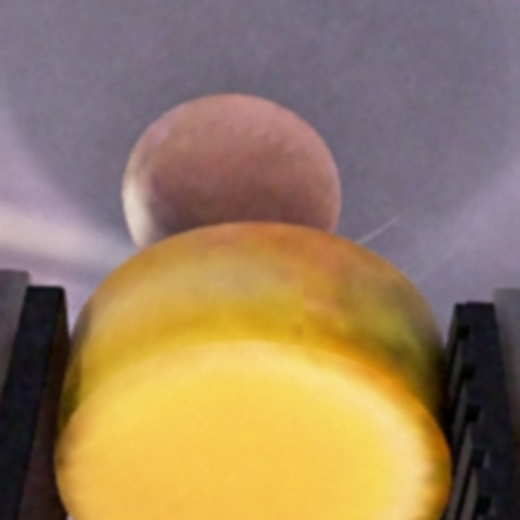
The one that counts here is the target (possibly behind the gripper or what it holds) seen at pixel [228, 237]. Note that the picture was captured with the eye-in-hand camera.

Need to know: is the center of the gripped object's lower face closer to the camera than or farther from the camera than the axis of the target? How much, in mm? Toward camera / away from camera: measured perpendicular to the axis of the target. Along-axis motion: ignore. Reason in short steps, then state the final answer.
Leading end at (254, 363), target at (228, 237)
Gap along the axis ≈ 29.2 mm
Pushed straight on, it lands at (268, 180)
Its miss has a component of 60.1 px closer to the camera
Scale that way ≈ 7.95 px/mm
Offset = 60.1 / 7.95 = 7.6 mm
=> closer, 7.6 mm
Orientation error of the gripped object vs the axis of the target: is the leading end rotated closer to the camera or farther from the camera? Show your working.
Leading end at (254, 363)
10 mm back along its center line: (248, 447)
If it were straight, that would be at (248, 444)
The difference has a component of 2.7 px farther from the camera
At about 8.85 px/mm, that's 2.7 / 8.85 = 0.3 mm
Its rear end leans asin(0.3 / 10) = 2° that way, so its leading end points closer to the camera
=> closer
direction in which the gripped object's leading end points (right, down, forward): [0.11, -0.69, 0.72]
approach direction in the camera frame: [0.11, -0.67, 0.74]
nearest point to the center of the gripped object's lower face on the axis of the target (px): (208, 422)
